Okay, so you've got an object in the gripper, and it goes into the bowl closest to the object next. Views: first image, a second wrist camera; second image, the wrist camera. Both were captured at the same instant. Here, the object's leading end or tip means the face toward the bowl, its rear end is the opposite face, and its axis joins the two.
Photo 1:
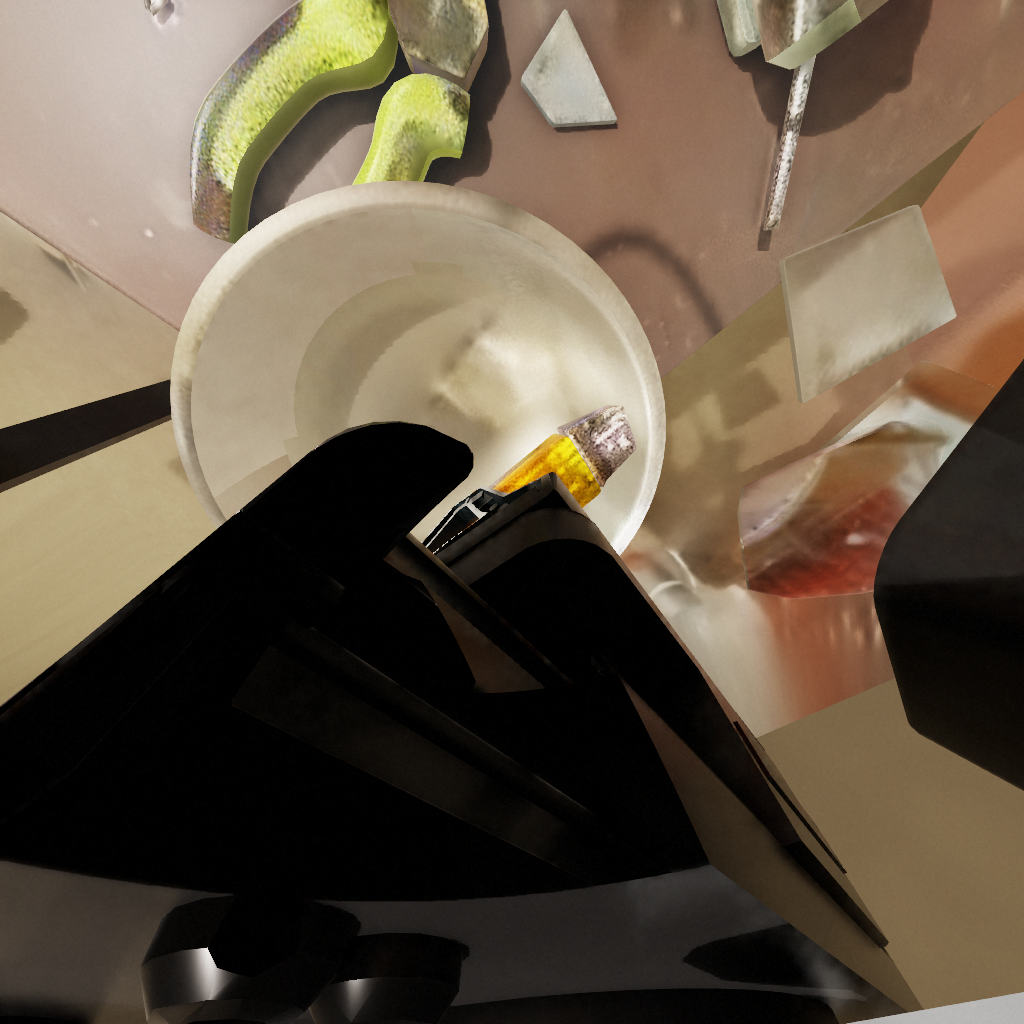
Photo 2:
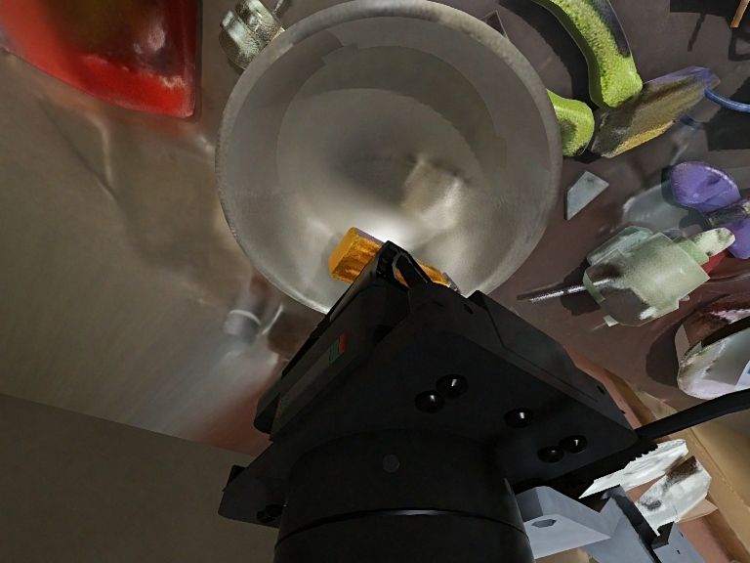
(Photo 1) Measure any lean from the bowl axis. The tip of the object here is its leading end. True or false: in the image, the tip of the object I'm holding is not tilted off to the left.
False
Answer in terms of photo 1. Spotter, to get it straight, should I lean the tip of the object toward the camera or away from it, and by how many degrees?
Toward the camera, 13.8°
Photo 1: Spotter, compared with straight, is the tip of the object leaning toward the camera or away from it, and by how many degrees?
Away from the camera, 13.8°
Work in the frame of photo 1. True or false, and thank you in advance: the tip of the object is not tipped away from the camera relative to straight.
False
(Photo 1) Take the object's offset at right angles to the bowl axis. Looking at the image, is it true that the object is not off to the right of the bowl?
No
